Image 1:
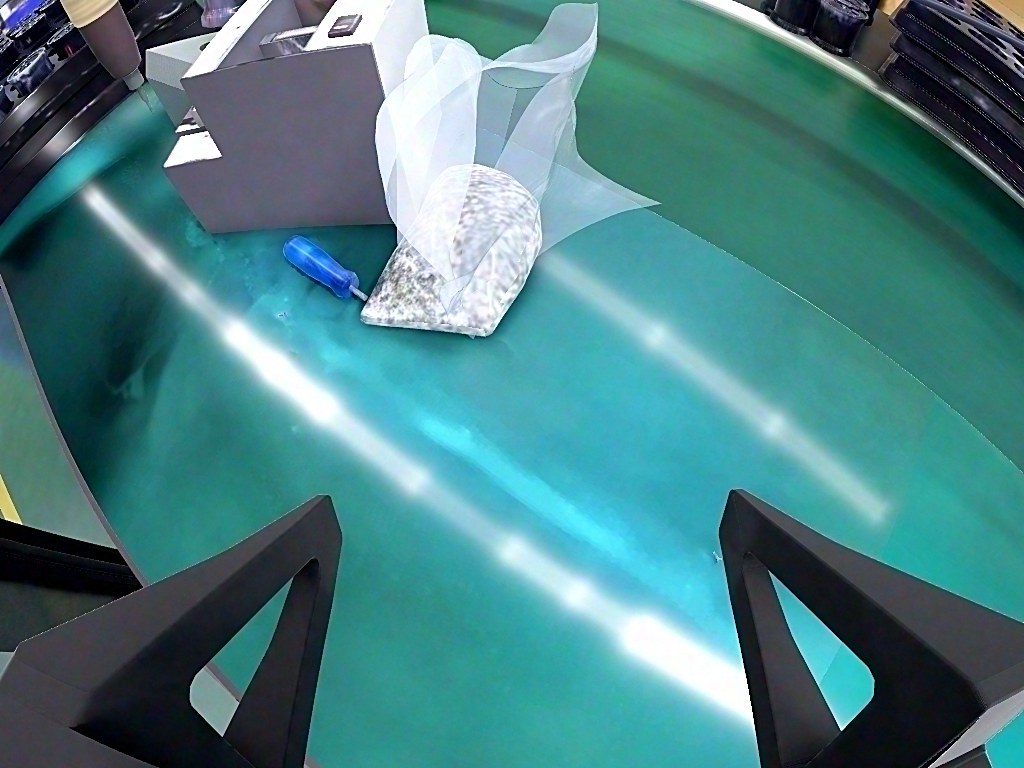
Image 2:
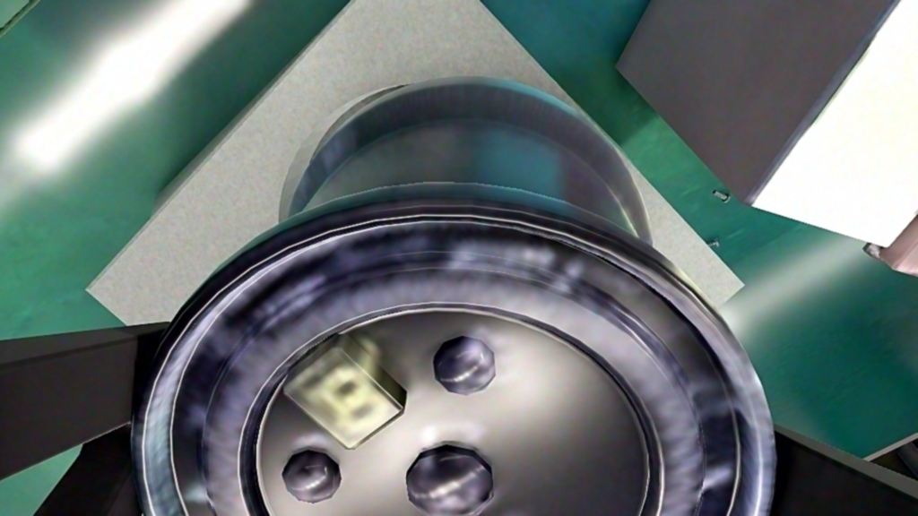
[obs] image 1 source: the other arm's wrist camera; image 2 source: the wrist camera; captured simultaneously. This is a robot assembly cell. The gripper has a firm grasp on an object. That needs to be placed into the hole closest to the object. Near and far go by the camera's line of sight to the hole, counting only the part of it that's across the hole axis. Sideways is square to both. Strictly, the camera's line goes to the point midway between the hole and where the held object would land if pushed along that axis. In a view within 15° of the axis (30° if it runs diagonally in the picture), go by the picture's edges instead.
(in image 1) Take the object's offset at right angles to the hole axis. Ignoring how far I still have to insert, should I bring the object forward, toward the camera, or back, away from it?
I should bring it back.
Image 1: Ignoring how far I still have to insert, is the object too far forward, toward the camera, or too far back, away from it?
It's too far forward.
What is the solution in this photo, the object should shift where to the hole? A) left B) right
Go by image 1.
A
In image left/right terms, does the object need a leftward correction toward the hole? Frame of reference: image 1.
Yes
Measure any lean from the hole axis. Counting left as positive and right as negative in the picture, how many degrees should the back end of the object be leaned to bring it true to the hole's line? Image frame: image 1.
-9.5°
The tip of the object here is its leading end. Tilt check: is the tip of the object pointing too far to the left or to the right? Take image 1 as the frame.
right
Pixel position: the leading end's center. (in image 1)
(235, 19)
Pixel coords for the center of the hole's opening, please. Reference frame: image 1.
(231, 45)
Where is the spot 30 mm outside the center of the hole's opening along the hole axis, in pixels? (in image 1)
(233, 20)
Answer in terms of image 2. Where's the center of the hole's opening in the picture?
(421, 230)
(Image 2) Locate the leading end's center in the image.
(467, 250)
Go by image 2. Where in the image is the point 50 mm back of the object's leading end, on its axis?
(457, 390)
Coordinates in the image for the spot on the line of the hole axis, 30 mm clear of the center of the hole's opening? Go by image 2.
(413, 259)
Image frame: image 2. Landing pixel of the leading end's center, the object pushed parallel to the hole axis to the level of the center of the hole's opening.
(466, 219)
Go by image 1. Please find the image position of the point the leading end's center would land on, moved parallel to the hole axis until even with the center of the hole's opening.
(232, 48)
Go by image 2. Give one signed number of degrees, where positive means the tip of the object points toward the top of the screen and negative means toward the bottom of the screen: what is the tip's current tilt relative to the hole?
9.8
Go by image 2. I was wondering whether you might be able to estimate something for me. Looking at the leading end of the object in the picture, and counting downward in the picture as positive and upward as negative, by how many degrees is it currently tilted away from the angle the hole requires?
-9.8°
